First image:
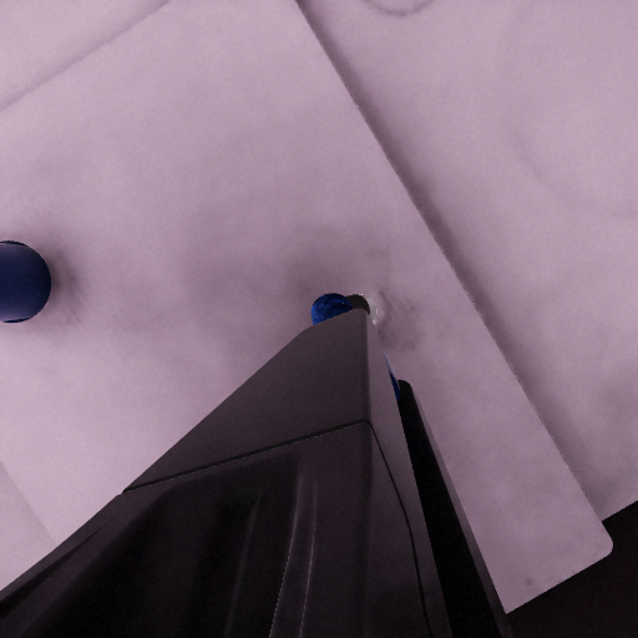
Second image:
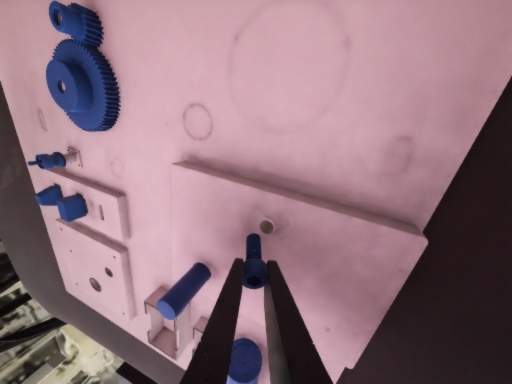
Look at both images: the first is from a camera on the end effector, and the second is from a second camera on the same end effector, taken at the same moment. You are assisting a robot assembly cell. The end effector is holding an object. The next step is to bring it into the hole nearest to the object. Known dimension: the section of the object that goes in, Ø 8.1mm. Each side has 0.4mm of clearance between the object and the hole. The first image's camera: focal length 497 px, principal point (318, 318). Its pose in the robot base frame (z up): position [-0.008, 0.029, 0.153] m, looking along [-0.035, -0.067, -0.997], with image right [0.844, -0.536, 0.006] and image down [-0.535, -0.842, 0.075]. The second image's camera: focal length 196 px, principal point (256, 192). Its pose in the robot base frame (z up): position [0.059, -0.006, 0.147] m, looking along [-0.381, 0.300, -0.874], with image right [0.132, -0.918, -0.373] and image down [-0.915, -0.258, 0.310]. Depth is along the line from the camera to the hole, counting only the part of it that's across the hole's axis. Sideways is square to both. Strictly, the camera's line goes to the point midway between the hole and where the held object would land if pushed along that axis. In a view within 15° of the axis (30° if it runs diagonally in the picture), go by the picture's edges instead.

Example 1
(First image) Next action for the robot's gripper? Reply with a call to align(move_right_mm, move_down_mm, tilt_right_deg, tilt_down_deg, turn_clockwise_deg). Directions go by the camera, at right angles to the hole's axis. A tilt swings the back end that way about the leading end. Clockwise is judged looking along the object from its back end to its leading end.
align(5.5, 1.6, -6, -25, 0)
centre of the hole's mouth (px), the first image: (355, 315)
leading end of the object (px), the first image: (331, 310)
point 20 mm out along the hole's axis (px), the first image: (365, 323)
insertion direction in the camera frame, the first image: [-0.01, -0.08, 1.00]
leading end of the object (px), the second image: (253, 237)
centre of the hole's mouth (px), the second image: (266, 227)
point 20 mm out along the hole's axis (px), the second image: (253, 245)
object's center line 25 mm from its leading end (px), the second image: (254, 275)
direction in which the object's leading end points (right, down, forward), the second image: [-0.02, -0.50, 0.86]
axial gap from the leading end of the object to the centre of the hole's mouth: 9 mm
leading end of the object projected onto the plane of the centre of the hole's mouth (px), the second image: (259, 230)
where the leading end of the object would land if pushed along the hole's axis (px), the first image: (330, 307)
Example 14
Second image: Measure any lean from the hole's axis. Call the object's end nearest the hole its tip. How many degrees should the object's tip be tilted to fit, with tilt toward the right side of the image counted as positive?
25°
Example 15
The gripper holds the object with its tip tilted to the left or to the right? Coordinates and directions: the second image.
The tip is tilted to the left.
